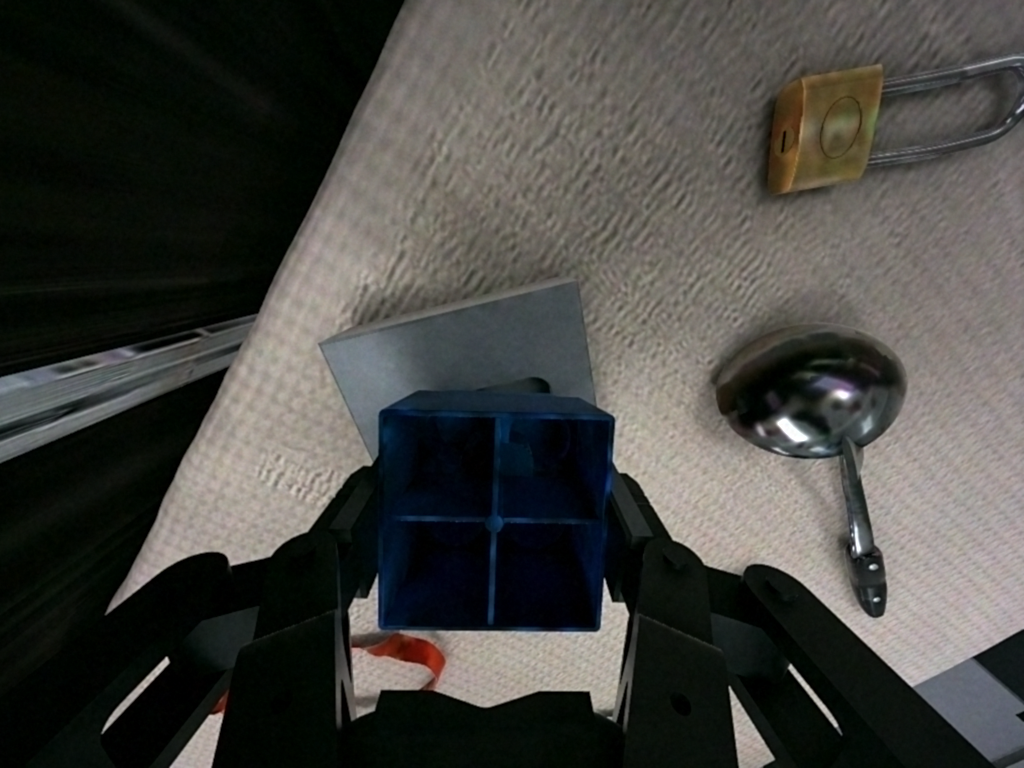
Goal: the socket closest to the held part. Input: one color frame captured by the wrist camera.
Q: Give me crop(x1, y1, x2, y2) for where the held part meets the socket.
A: crop(280, 210, 690, 620)
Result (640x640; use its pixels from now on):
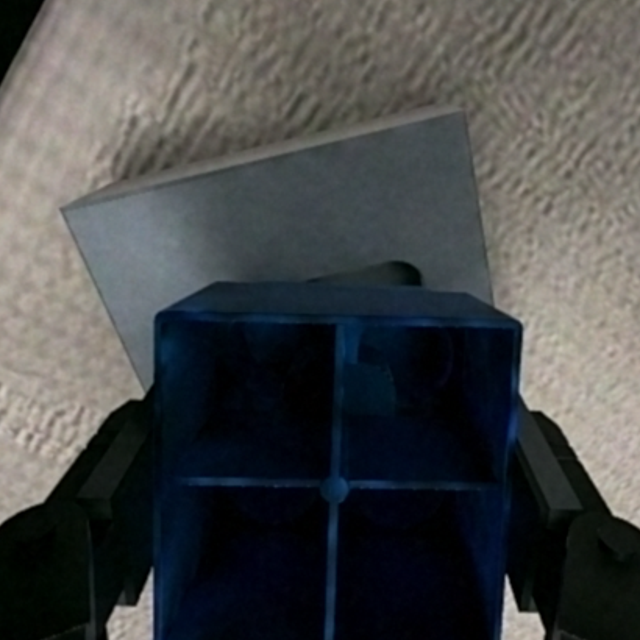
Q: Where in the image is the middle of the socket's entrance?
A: [340, 370]
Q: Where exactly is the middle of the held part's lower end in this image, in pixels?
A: [339, 389]
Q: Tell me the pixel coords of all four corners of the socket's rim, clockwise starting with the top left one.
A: [211, 301], [419, 254], [455, 430], [273, 468]
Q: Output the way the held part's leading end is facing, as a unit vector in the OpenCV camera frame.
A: [-0.03, -0.09, 1.00]
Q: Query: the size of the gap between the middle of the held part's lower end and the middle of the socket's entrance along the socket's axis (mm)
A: 10.0 mm
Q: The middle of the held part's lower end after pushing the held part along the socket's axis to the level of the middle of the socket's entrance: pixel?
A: [339, 370]
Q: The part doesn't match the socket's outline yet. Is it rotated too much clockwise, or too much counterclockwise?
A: It's rotated too much clockwise.
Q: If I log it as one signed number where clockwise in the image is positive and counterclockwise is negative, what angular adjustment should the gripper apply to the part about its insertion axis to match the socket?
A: -16°
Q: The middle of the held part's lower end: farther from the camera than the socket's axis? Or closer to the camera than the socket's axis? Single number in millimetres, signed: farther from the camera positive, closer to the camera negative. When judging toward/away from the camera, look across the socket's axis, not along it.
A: 0.1
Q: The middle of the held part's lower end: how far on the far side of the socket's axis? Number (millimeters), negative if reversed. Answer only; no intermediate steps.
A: 0.1
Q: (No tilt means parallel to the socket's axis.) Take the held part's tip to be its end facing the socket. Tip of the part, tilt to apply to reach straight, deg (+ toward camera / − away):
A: 16°
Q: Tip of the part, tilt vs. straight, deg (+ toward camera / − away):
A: -16°
